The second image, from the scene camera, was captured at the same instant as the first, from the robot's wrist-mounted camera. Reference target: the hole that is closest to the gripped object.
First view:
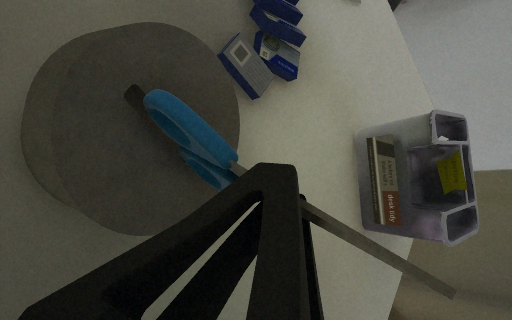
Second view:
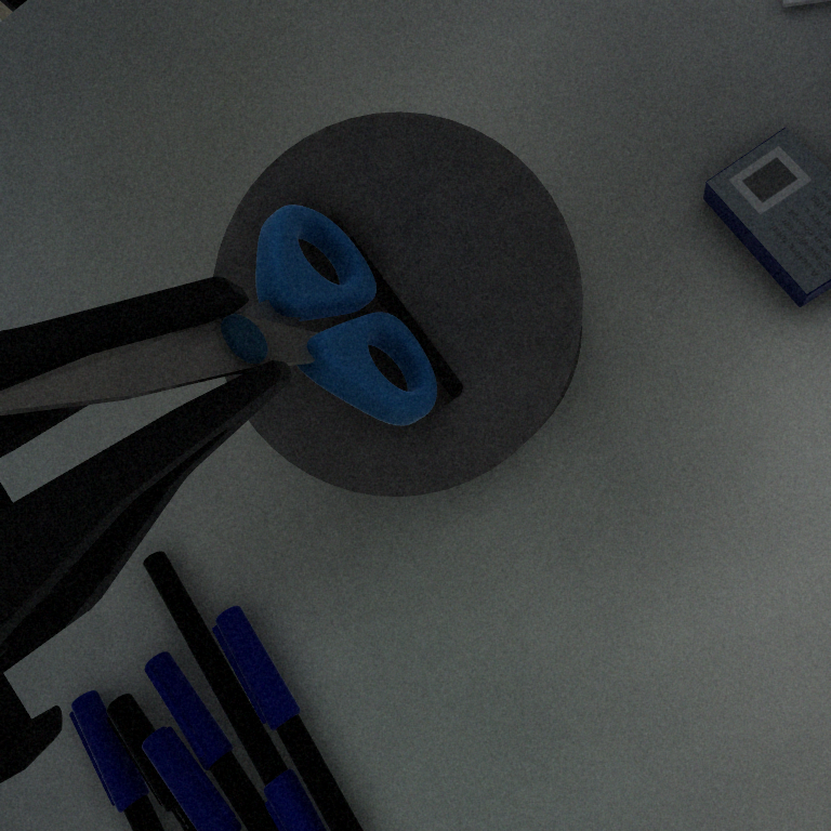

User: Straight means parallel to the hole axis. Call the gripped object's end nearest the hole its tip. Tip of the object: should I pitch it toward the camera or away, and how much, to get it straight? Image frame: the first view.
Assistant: Toward, 5.0°

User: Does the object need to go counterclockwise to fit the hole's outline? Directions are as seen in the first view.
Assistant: Yes

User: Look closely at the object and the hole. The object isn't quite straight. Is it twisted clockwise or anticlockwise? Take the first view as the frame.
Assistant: clockwise

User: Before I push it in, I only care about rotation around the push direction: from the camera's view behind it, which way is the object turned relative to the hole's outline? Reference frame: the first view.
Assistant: Clockwise

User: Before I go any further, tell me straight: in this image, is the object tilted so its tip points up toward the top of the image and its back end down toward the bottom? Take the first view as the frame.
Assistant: Yes

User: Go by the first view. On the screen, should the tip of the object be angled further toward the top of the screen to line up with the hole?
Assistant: No

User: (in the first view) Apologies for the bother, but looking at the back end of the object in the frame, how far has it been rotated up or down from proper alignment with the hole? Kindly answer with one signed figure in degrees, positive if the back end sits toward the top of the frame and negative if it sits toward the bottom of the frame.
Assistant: -10.2°
